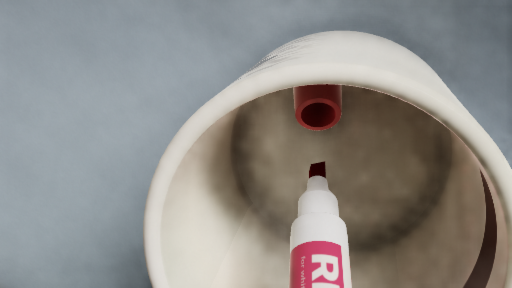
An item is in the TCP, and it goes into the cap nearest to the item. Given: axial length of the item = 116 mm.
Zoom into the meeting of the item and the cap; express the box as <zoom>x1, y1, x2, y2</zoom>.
<zoom>200, 78, 410, 288</zoom>
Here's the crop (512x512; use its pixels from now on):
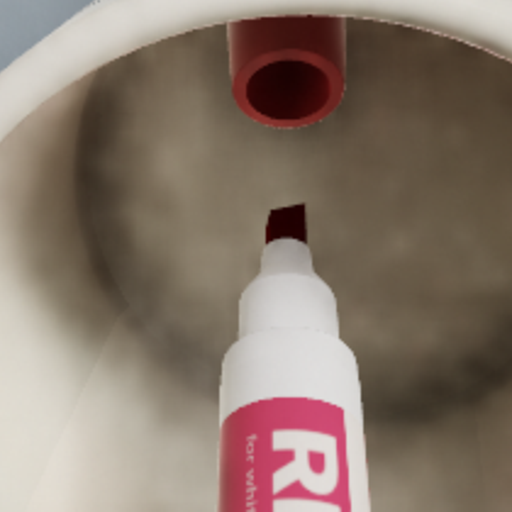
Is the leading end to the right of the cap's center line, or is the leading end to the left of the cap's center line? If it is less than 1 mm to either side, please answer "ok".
ok
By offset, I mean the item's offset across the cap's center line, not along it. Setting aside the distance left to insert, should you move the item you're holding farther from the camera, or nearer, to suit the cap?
Farther
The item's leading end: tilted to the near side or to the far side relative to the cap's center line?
Far side
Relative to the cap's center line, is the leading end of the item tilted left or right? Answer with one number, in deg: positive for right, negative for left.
0
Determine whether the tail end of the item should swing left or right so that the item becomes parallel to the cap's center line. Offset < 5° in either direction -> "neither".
neither
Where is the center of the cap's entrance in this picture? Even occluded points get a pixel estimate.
(288, 90)
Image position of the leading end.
(289, 210)
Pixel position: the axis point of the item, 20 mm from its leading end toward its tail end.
(293, 334)
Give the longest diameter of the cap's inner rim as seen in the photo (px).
85
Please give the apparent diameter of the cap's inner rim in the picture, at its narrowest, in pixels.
60
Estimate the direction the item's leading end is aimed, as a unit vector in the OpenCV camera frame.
[0.06, -0.72, 0.70]
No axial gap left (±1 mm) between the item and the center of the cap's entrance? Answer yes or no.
No
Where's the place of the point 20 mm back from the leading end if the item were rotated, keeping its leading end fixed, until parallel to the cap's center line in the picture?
(294, 337)
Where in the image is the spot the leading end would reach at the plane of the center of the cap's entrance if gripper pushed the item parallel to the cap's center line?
(284, 81)
